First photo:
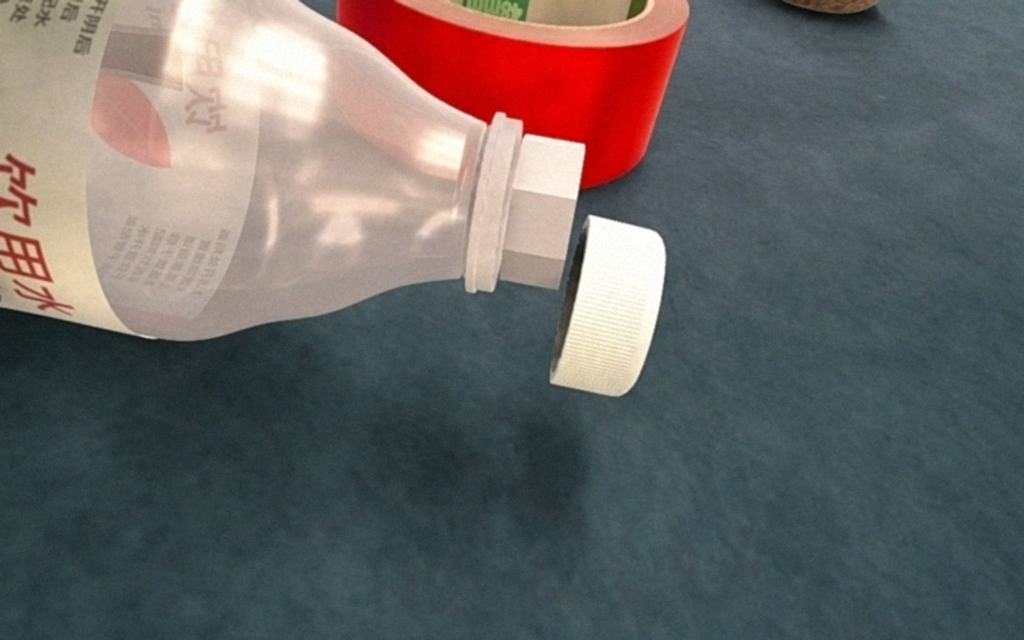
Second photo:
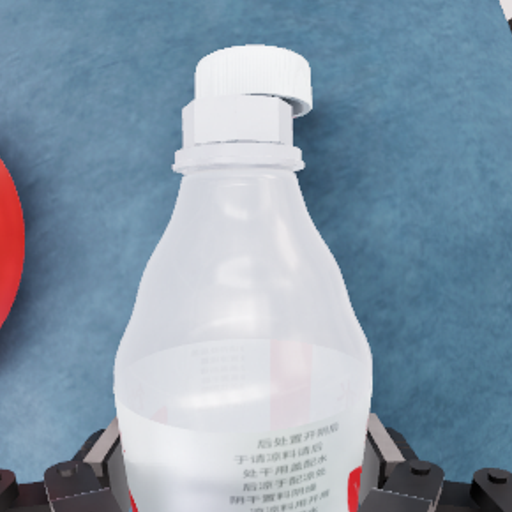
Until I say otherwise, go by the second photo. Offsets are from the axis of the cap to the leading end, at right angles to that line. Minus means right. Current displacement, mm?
4.3 mm
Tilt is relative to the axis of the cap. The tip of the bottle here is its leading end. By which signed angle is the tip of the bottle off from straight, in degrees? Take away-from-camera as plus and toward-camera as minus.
-3°
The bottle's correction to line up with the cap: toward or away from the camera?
Away
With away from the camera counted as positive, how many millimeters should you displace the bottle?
15.0 mm
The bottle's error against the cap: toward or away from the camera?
Toward
